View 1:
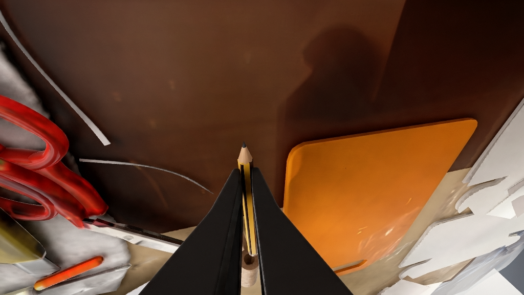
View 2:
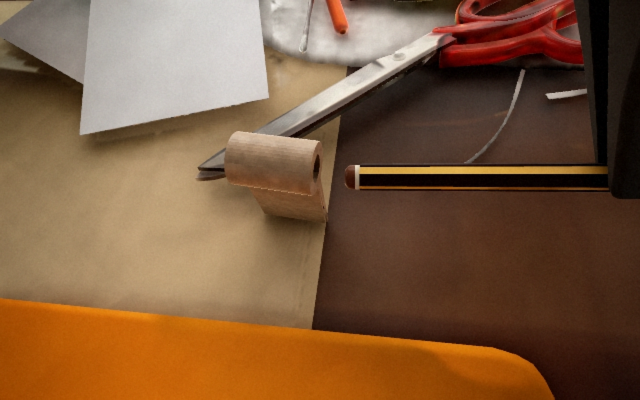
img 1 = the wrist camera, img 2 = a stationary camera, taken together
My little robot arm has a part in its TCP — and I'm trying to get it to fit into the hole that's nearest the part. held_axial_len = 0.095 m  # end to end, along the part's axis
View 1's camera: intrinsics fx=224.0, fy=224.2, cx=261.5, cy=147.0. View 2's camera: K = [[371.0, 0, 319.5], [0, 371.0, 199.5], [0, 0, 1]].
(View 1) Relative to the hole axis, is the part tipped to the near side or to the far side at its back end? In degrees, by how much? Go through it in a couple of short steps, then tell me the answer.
If it were straight, the part would be seen about 31° from end-on
It's seen about 26° from end-on
Its back end leans 31 - 26 = 5° to the near side, so its leading end points to the far side
Answer: 5 deg to the near side
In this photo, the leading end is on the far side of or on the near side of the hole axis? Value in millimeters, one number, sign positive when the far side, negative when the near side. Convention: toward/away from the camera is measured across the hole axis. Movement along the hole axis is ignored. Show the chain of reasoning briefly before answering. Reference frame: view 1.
View 1: leading end at [253, 252], hole at [249, 258]
View 2: leading end at [345, 177], hole at [316, 168]
Let g be the gap along the axis, d the offset away from view 1's camera, and s the offset to the right in view 1
s ≈ 2.2 mm
In view 1 it looks 4.1 mm out along the axis: 0.49 g + 0.87 d - 0.01 s = 4.1
In view 2 it looks 8.1 mm out along the axis: 0.98 g + 0.12 d - 0.17 s = 8.1
Solving: g = 8.7 mm, d = -0.1 mm
Answer: -0.1
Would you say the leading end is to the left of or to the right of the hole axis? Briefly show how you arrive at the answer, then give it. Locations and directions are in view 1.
Leading end at [253, 252], hole at [249, 258]
Gap along the axis ≈ 8.6 mm
Pushed straight in, it lands at [252, 259]
Its miss has a component of 3.1 px right
Scale that way ≈ 1.43 px/mm
Offset = 3.1 / 1.43 = 2.2 mm
Answer: Right
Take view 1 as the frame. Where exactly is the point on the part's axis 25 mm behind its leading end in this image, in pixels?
[251, 232]
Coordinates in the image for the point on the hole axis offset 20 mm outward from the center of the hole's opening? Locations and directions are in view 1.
[251, 242]
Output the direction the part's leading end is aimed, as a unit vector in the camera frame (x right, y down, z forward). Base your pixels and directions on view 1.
[0.02, 0.78, 0.62]
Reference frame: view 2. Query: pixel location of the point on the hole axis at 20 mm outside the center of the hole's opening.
[387, 178]
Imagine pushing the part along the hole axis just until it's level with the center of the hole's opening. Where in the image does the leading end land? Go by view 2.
[314, 173]
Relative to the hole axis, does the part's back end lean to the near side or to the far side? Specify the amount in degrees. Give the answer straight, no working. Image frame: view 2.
2 deg to the far side
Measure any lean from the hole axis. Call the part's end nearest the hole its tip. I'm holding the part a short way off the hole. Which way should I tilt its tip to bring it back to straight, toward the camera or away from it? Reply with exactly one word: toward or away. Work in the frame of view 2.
away
